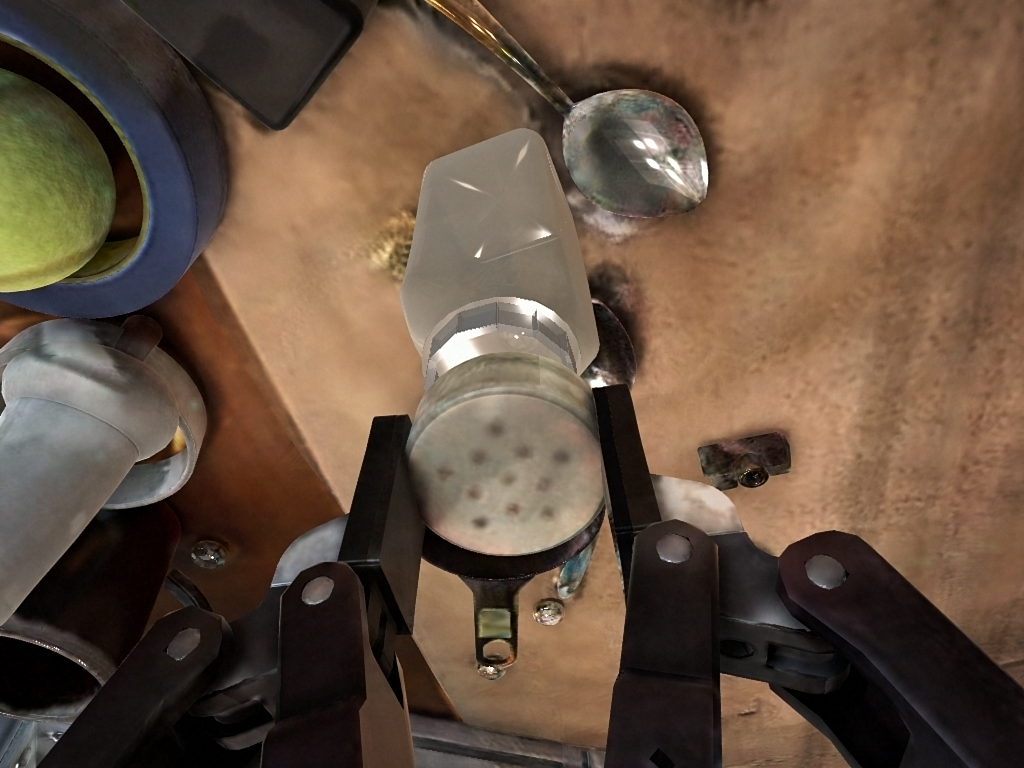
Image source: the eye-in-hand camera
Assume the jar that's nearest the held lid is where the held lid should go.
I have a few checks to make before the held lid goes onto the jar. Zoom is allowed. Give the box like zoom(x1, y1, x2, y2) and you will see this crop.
zoom(400, 240, 680, 520)
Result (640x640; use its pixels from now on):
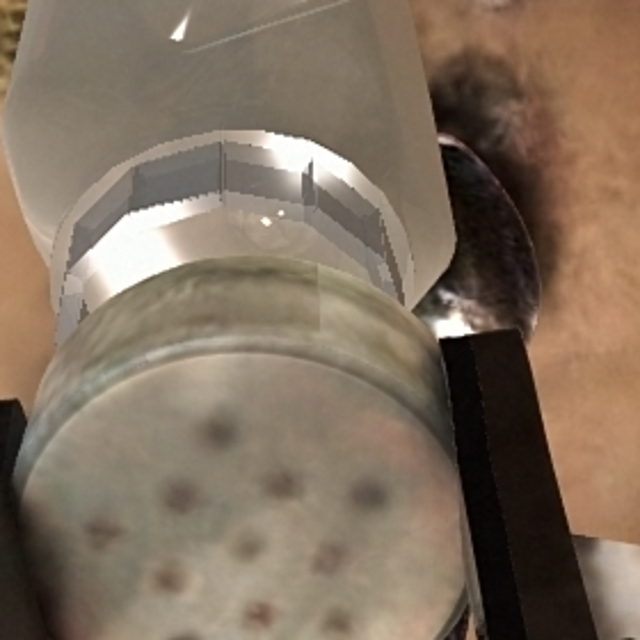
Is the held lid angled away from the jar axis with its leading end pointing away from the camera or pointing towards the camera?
Away
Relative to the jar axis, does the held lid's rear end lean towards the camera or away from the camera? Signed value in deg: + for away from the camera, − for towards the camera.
-8.7
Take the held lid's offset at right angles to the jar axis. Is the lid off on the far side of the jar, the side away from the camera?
Yes
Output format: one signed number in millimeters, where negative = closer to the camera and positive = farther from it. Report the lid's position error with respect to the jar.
0.7
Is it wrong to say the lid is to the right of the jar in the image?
No
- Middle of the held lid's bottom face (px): x=250, y=444
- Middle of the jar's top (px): x=230, y=338
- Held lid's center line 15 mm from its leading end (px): x=245, y=544
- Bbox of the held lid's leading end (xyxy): [33, 250, 472, 611]
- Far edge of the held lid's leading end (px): x=248, y=615
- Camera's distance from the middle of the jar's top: 15.4 cm
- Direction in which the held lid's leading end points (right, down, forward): [0.03, -0.50, 0.87]
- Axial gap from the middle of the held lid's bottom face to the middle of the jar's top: 14.8 mm
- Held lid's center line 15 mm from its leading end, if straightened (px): x=251, y=564
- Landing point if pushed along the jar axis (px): x=250, y=343
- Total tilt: 9.0°
